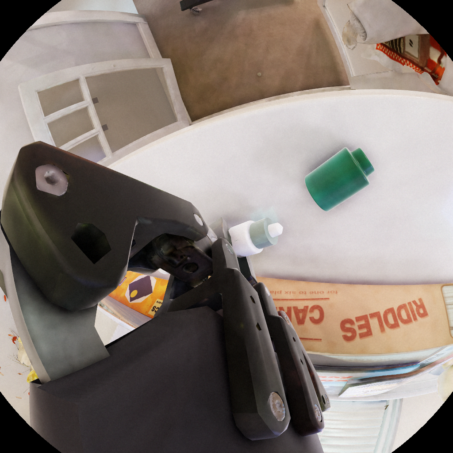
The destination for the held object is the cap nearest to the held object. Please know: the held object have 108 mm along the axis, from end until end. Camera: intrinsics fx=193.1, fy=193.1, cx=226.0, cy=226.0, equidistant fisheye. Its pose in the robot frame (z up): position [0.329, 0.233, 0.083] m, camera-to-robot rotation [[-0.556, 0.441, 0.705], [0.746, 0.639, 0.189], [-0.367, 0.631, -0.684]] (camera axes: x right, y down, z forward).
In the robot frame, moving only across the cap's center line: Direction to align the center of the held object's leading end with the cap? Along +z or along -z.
-z

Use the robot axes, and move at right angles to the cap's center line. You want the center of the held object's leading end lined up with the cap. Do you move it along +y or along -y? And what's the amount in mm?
2.6 mm -y

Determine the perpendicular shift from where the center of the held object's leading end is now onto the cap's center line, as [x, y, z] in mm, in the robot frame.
[0.0, -2.6, -5.1]

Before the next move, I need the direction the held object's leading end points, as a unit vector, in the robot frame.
[-0.97, 0.25, -0.05]

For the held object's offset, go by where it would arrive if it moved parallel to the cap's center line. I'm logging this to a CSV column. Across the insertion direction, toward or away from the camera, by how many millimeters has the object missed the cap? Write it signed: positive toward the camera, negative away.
3.4

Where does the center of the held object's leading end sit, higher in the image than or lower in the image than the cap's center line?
Lower

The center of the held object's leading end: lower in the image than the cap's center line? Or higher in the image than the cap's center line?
Lower

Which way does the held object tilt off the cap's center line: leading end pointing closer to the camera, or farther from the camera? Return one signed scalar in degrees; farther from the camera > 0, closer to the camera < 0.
9

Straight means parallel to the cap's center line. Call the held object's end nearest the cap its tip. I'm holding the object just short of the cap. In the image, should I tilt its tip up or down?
Up

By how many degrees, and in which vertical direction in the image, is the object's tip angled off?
12° down
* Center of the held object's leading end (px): (283,227)
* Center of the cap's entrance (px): (317,193)
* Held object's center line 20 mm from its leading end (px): (250,238)
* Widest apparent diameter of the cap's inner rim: 38 px
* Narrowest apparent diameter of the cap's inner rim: 11 px
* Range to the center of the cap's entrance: 8.9 cm
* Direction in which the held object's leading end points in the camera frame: [0.74, -0.29, -0.60]
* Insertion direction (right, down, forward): [0.55, -0.44, -0.71]
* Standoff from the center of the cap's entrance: 22.9 mm
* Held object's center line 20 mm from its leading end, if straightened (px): (256,242)
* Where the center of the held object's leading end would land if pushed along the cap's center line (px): (320,203)
